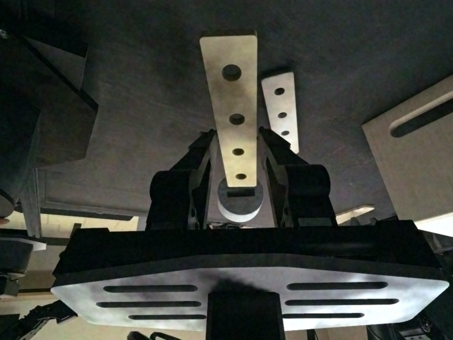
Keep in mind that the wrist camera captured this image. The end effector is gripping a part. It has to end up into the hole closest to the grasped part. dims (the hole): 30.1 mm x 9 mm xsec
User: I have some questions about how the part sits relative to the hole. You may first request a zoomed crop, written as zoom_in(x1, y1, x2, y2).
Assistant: zoom_in(200, 100, 320, 220)
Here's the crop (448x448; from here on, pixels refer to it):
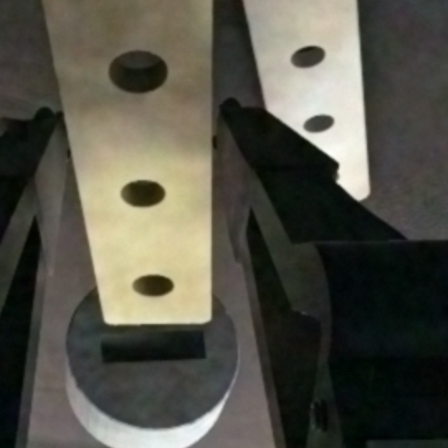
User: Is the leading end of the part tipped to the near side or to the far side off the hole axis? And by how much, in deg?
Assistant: 4° to the near side
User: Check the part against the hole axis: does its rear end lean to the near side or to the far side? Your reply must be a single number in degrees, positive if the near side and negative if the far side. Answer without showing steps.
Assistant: -4
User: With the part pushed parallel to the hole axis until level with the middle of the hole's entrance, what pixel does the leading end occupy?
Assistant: [148, 358]
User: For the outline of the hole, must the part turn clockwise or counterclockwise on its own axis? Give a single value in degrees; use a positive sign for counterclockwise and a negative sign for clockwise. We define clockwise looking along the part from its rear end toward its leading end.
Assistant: 4
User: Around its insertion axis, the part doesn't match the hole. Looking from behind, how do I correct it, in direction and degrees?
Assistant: Counter-clockwise by 4°
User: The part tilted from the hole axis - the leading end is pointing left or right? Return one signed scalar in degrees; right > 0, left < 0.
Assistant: 8
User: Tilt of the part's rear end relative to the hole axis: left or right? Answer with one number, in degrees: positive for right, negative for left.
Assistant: -8
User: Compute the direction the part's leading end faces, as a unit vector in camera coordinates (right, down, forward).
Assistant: [0.09, 0.55, 0.83]
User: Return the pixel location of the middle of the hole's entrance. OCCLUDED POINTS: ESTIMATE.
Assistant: [153, 346]
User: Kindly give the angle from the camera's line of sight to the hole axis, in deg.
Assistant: 23
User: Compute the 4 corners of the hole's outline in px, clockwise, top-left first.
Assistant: [100, 334], [202, 329], [206, 358], [102, 363]
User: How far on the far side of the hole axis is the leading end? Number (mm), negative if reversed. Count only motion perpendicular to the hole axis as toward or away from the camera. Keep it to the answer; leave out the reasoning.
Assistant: -4
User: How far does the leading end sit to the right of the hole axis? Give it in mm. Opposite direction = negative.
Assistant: -1
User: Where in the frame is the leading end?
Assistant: [158, 314]
